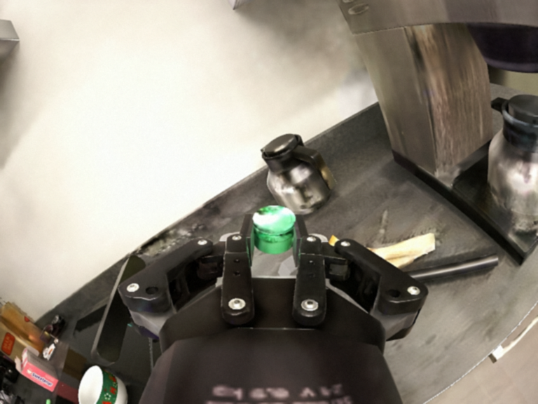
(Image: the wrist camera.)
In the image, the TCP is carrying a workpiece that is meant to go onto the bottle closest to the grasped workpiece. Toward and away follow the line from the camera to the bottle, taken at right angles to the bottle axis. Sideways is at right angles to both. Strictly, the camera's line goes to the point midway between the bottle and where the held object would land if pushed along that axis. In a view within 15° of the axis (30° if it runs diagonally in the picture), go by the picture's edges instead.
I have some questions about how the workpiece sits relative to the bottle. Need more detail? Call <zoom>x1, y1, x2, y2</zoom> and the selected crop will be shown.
<zoom>230, 220, 340, 330</zoom>
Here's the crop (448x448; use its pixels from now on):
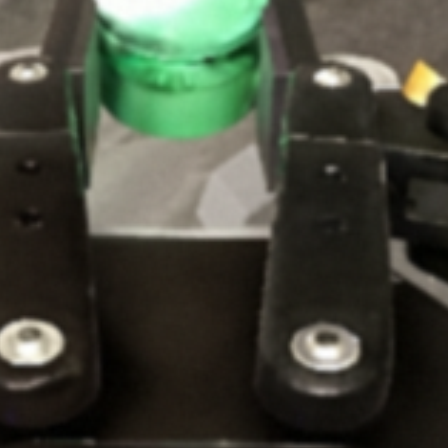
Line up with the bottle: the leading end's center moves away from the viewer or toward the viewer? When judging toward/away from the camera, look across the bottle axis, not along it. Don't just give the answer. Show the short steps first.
Leading end at (179, 77), bottle at (254, 193)
Gap along the axis ≈ 30.8 mm
Pushed straight on, it lands at (249, 176)
Its miss has a component of 16.0 px away from the viewer
Scale that way ≈ 3.62 px/mm
Offset = 16.0 / 3.62 = 4.4 mm
Answer: toward
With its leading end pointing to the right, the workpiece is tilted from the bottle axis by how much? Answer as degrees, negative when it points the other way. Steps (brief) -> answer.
Leading end at (179, 77)
10 mm back along its center line: (179, 35)
If it were straight, that would be at (152, 40)
The difference has a component of 24.3 px to the right
At about 5.79 px/mm, that's 24.3 / 5.79 = 4.2 mm
Its top leans asin(4.2 / 10) = 25° that way, so its leading end points to the left
Answer: -25
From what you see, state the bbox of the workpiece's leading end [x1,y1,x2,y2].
[94, 22, 264, 140]
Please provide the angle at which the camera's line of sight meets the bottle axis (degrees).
44 deg
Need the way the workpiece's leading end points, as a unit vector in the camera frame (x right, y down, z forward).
[0.01, 0.82, 0.57]
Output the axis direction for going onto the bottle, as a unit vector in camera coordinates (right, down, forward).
[0.47, 0.72, 0.51]
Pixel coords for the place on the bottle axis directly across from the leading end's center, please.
(182, 94)
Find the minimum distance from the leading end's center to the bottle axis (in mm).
4.6 mm
